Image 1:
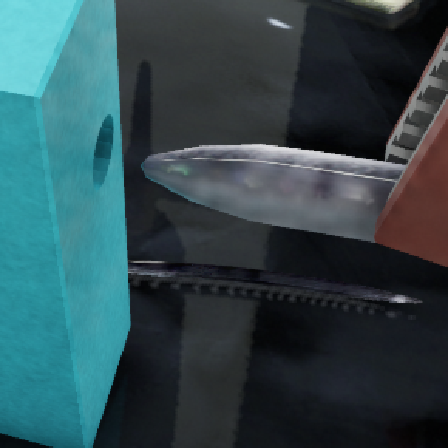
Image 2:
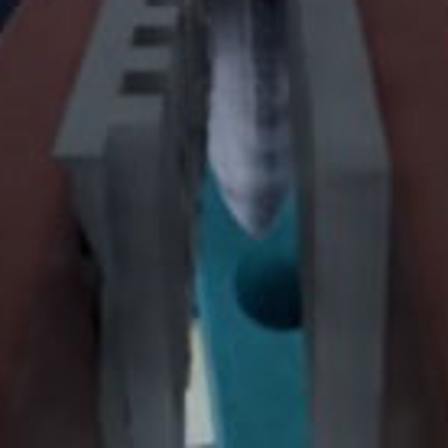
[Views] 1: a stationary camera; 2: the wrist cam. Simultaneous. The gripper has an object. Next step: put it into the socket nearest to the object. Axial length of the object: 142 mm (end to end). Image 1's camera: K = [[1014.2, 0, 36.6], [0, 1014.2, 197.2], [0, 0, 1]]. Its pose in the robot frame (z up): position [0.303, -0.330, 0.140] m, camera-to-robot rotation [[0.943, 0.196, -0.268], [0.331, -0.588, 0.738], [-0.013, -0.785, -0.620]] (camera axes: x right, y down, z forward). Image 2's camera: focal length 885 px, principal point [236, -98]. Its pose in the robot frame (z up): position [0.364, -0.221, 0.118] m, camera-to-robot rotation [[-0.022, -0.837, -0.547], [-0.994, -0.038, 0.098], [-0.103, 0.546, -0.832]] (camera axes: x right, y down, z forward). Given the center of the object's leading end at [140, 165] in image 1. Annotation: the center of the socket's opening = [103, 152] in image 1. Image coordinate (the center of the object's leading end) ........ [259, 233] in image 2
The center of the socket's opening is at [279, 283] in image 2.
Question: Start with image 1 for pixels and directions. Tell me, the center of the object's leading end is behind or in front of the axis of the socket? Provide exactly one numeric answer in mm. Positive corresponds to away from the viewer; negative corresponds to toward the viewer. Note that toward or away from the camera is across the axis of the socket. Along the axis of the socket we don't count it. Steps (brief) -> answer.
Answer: Image 1: leading end at [140, 165], socket at [103, 152]
Image 2: leading end at [259, 233], socket at [279, 283]
Let g be the gap along the axis, d the offset away from image 1's camera, and s the offset downward in image 1
s ≈ 0.7 mm
In image 1 it looks 5.6 mm out along the axis: 0.98 g + 0.21 d = 5.6
In image 2 it looks -2.3 mm across the axis (right is positive): -0.77 d + 0.64 s = -2.3
Solving: g = 4.9 mm, d = 3.6 mm
So: 3.6
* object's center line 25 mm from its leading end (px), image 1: [319, 195]
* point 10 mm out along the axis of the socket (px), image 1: [173, 166]
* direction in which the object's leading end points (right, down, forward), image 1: [-0.95, -0.17, 0.27]
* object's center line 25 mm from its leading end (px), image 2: [254, 76]
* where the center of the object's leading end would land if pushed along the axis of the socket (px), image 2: [260, 260]
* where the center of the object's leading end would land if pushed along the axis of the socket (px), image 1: [107, 158]
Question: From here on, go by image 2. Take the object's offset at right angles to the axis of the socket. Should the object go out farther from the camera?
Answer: No
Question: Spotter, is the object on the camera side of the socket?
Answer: No
